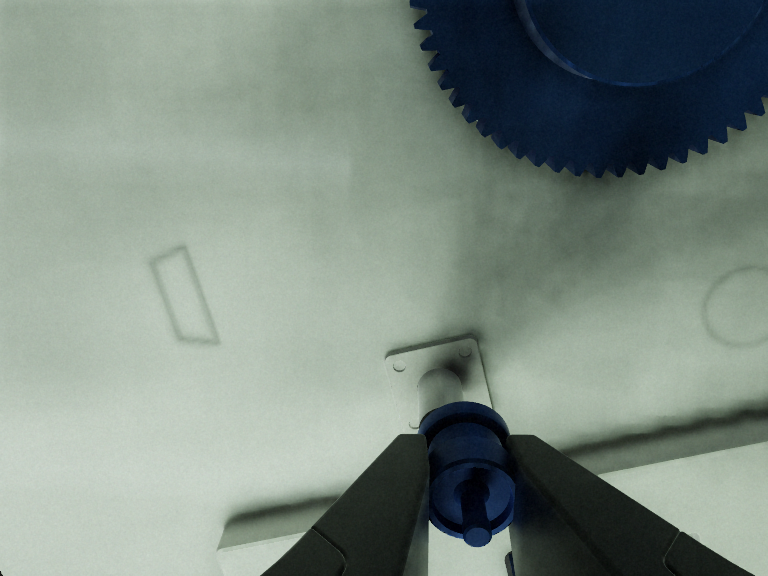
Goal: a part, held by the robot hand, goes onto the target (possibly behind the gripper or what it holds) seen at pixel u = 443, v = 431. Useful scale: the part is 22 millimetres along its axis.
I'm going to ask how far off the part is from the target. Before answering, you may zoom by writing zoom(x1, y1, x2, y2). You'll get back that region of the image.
zoom(300, 330, 540, 570)
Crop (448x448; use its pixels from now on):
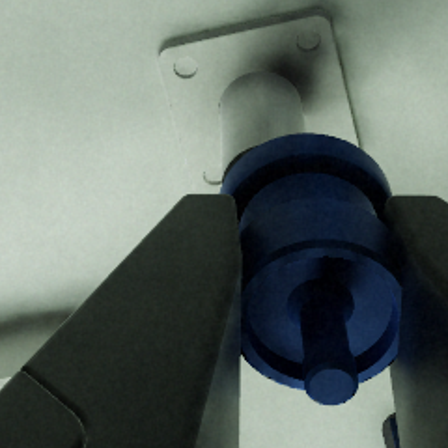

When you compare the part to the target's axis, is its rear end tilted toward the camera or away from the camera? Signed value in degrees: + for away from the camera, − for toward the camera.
2

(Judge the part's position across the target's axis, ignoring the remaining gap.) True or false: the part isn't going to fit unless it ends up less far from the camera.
False

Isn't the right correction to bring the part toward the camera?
No

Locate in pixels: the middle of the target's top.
(268, 189)

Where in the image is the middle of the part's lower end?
(304, 206)

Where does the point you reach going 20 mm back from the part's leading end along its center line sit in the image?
(326, 362)

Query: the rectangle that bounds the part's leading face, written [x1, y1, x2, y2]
[216, 130, 392, 279]

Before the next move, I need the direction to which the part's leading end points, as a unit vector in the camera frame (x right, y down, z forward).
[0.02, -0.35, 0.94]

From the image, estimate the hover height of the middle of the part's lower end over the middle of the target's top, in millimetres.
6.5 mm

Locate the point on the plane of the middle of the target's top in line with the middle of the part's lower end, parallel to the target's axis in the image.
(298, 167)

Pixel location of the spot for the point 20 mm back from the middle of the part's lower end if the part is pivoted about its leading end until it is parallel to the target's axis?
(326, 356)

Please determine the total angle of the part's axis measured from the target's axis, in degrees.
2 degrees
